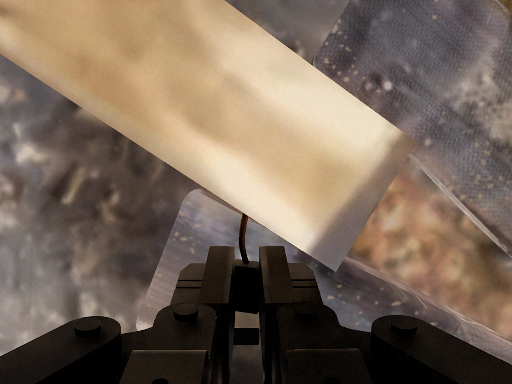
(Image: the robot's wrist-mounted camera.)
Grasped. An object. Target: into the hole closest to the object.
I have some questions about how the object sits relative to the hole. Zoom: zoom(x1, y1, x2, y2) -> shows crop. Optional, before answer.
zoom(180, 180, 360, 360)
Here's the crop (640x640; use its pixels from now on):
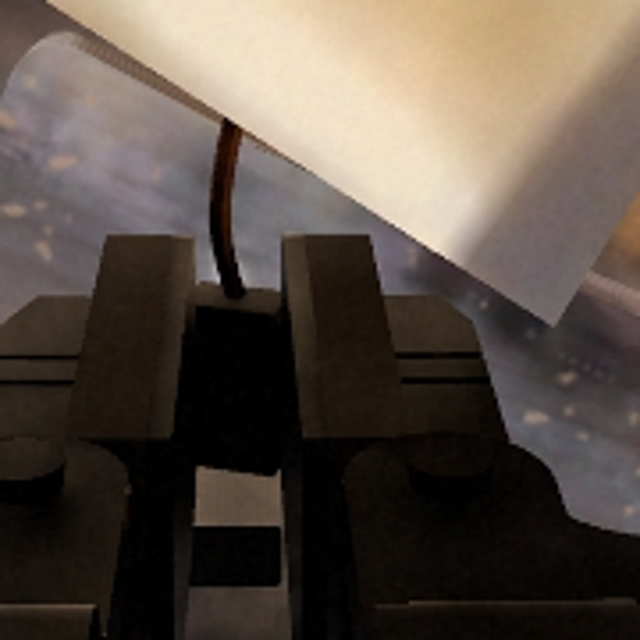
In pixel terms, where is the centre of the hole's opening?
[212, 556]
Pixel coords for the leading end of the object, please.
[236, 458]
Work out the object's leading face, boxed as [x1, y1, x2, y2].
[178, 437, 293, 480]
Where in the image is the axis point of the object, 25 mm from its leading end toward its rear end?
[235, 162]
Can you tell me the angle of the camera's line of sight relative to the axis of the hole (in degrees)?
55°
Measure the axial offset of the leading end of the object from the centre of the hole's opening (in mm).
6.8 mm
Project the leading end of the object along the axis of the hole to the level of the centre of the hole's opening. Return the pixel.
[237, 530]
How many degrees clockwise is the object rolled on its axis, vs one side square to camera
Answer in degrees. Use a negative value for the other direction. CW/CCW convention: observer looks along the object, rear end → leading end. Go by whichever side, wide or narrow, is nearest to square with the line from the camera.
18
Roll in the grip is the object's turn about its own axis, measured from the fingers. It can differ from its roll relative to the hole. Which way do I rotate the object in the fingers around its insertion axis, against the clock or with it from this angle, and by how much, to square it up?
Against the clock, 18°
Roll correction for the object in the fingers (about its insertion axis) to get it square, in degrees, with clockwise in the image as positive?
-18°
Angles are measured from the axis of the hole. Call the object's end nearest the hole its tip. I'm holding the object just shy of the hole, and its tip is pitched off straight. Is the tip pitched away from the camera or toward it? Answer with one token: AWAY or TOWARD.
TOWARD
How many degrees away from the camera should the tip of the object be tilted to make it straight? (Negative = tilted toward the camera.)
5°
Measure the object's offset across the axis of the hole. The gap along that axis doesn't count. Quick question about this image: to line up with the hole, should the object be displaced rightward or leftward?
It should be displaced leftward.
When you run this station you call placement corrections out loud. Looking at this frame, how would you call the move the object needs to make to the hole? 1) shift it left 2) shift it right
1
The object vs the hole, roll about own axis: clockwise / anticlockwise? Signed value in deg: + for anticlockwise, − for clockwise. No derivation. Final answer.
-17
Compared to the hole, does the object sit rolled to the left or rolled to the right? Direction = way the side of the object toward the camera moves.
left
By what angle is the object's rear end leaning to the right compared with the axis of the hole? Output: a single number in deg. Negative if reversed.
1
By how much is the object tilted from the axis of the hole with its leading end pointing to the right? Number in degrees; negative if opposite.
-1
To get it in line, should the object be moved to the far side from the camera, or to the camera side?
To the camera side, 3.4 mm.
